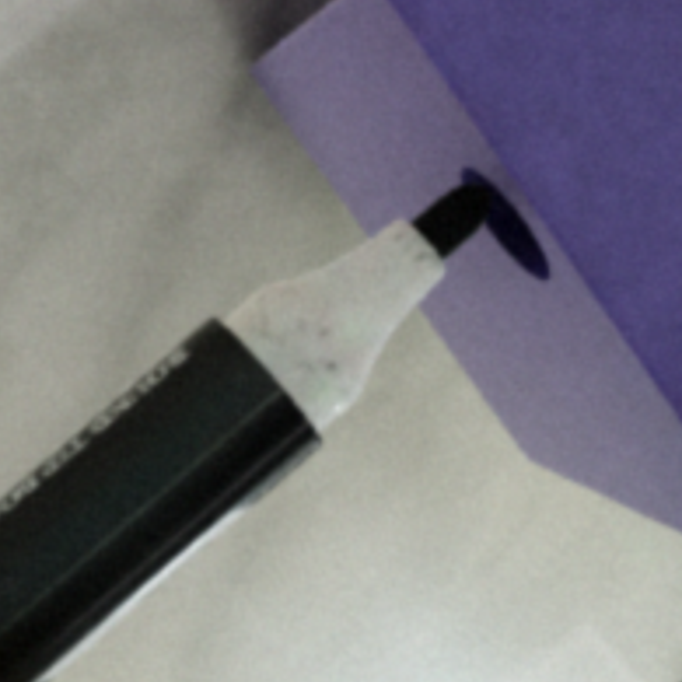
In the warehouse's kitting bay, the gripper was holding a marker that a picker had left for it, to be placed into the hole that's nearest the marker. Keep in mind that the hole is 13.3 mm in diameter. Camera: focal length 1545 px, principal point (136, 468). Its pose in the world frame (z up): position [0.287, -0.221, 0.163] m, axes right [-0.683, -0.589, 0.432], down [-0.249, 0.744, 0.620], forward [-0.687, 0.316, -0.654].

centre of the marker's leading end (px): (487, 189)
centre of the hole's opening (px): (504, 224)
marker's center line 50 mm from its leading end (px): (65, 553)
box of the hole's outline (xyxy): [460, 166, 550, 280]
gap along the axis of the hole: 0.0010 m
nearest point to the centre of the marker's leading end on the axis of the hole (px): (496, 230)
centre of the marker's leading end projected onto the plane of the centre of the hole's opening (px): (496, 182)

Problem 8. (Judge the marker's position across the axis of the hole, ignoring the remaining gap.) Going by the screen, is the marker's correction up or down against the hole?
The correction is down on the screen.

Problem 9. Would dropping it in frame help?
Yes

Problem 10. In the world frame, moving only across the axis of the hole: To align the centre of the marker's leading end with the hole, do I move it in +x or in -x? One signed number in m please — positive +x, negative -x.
-0.0069

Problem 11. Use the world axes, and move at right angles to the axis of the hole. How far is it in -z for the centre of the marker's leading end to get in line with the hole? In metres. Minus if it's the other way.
0.0018

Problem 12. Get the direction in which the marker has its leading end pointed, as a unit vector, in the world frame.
[-0.33, -0.94, -0.06]

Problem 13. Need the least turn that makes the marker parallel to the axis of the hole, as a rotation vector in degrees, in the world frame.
[-3, 1, -2]

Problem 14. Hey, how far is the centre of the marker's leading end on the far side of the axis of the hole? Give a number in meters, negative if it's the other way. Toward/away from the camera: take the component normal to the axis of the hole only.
-0.0068

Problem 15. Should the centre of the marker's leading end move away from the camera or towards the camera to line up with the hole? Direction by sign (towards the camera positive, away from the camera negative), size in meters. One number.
-0.0068

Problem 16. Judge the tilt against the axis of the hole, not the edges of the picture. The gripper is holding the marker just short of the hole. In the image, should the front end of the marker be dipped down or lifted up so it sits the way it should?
down

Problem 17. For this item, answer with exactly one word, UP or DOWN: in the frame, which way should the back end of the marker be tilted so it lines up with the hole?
UP
